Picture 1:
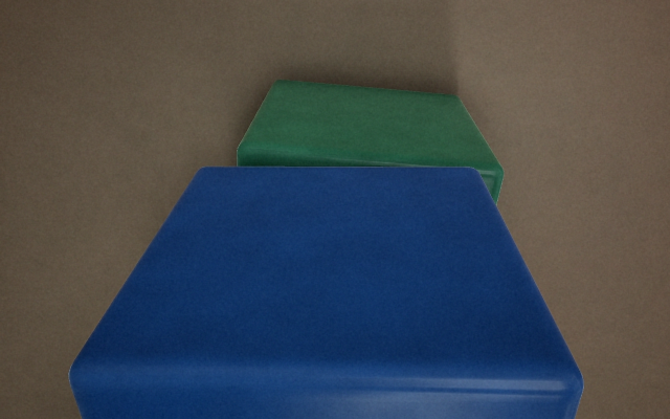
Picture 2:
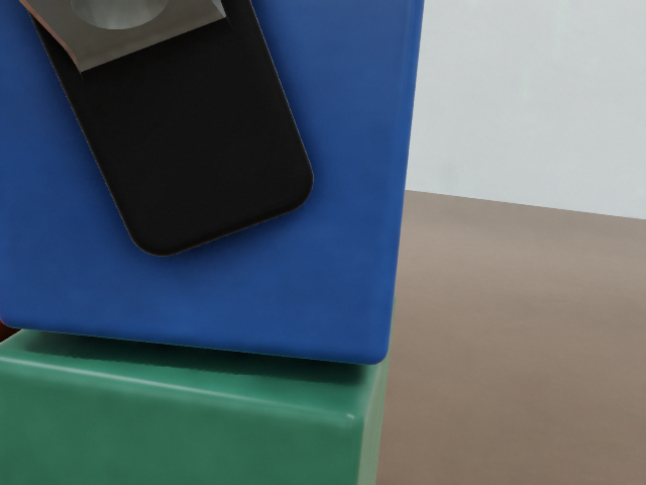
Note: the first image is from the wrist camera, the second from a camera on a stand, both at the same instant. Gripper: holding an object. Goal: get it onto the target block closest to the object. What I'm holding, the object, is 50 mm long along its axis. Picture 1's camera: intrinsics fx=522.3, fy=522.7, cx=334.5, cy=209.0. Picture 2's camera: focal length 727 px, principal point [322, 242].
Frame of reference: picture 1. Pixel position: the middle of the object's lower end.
[338, 278]
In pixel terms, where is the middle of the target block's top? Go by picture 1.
[358, 270]
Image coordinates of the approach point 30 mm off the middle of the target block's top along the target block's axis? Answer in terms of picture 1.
[358, 383]
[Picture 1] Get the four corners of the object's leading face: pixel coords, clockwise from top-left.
[197, 162], [479, 163], [452, 372], [227, 368]
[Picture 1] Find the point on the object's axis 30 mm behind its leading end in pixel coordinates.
[332, 398]
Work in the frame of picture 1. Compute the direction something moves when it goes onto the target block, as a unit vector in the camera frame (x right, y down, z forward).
[0.04, -0.47, 0.88]
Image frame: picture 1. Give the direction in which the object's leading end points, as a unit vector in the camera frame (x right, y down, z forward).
[0.03, -0.47, 0.88]
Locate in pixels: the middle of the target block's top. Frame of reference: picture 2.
[222, 313]
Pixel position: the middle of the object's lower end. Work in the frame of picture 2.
[228, 287]
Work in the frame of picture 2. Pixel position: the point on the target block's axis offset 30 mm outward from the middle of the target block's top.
[231, 114]
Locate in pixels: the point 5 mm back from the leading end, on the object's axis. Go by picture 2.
[229, 257]
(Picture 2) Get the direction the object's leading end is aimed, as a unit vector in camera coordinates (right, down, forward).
[-0.07, 0.96, 0.26]
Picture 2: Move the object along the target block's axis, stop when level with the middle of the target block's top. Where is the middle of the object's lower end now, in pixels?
[227, 304]
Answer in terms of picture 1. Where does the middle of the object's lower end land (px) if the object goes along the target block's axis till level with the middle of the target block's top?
[338, 270]
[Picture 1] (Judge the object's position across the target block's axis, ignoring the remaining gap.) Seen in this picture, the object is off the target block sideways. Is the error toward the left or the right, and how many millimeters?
Toward the left, 4.0 mm
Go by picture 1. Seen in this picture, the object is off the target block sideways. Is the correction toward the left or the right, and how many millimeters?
Toward the right, 4.0 mm
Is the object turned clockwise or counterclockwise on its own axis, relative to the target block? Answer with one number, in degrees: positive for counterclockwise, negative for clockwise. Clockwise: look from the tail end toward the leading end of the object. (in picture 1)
5
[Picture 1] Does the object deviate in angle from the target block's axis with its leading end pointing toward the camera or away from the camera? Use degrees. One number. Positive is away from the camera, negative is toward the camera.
0
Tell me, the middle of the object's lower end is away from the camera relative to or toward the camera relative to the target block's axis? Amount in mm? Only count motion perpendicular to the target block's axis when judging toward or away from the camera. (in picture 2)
away, 3.9 mm
